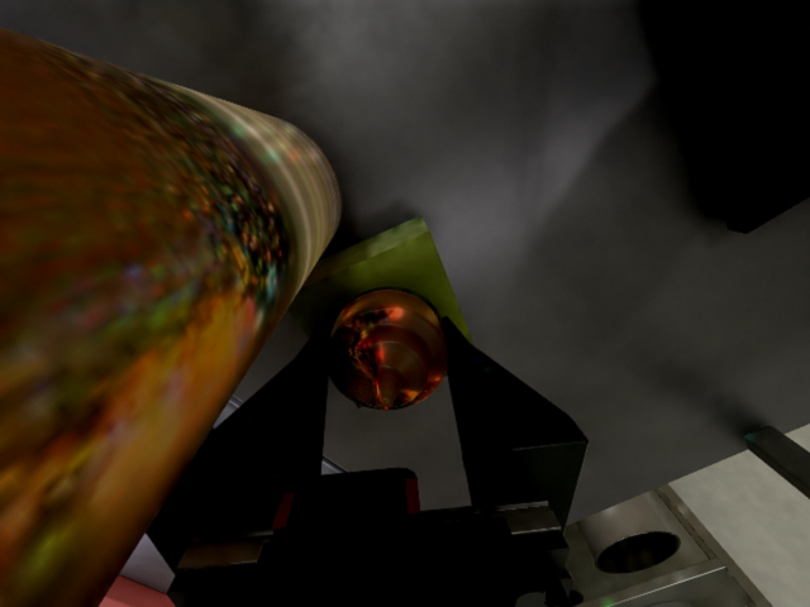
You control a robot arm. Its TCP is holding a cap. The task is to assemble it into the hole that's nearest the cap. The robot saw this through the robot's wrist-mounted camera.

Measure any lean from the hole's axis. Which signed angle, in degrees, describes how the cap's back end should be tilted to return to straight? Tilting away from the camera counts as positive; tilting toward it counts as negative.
+5°

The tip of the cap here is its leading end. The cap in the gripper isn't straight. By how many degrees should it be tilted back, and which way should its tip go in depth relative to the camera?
5°, tip toward the camera

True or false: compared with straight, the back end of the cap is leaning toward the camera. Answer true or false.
true

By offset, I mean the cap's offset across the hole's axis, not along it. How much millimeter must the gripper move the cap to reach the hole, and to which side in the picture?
1.2 mm to the right

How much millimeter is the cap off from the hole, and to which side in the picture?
1.2 mm to the left

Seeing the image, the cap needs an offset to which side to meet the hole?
The right
